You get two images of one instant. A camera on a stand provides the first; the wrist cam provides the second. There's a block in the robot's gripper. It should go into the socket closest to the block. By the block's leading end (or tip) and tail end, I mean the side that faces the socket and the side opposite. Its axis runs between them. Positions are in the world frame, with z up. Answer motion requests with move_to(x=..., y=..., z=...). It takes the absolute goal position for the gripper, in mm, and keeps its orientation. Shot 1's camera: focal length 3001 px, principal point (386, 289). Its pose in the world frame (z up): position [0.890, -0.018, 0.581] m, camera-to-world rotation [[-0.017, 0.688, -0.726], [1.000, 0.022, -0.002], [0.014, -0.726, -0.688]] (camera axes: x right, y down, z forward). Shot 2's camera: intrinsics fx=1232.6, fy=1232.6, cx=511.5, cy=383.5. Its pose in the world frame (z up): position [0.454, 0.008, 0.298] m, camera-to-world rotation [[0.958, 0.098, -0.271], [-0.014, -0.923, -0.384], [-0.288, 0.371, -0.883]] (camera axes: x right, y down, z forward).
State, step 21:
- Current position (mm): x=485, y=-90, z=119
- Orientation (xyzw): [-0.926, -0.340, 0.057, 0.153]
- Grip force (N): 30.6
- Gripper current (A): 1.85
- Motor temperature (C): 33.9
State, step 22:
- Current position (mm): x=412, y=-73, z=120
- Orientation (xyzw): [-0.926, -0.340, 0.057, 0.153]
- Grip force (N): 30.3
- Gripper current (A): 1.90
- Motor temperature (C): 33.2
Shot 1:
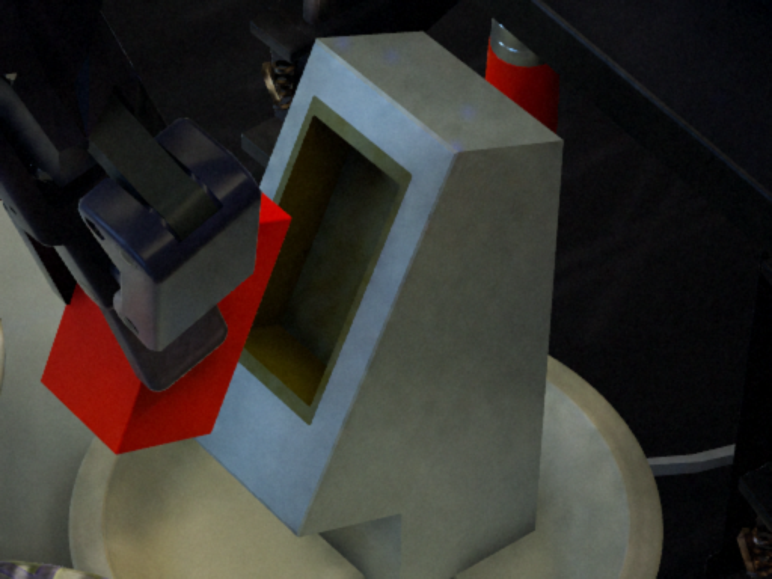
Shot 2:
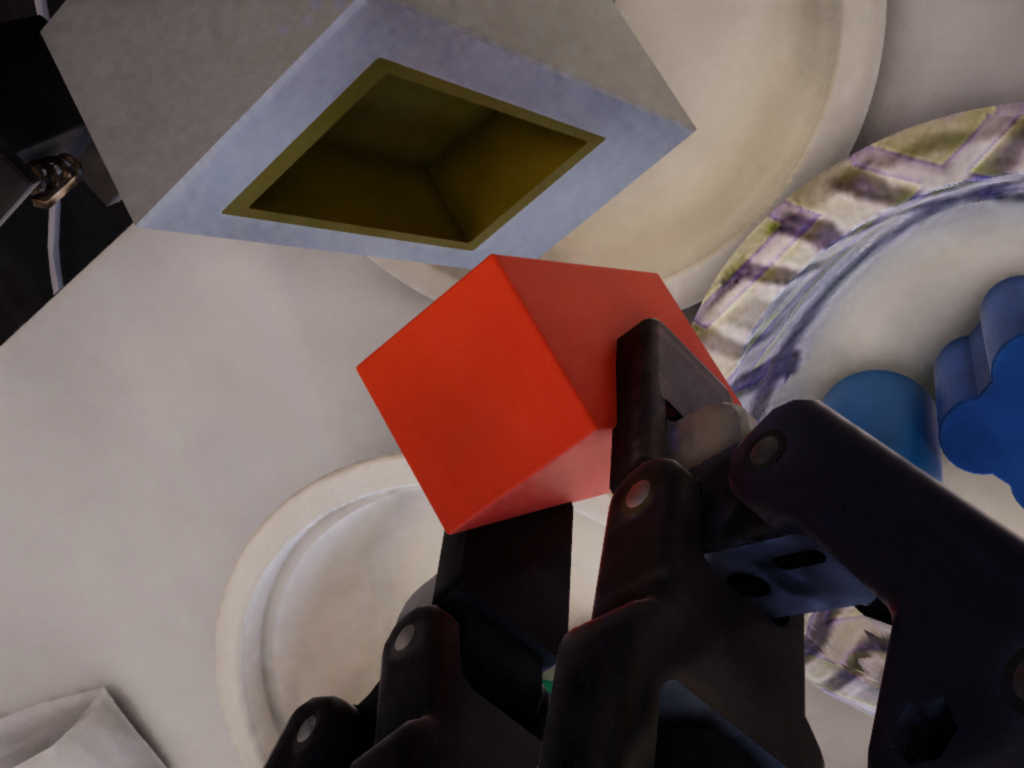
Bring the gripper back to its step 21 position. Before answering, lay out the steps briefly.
Now at x=412, y=-73, z=120
Move by x=73, y=-17, z=-1
x: 412 + 73 = 485
y: -73 - 17 = -90
z: 120 - 1 = 119
Final answer: move_to(x=485, y=-90, z=119)
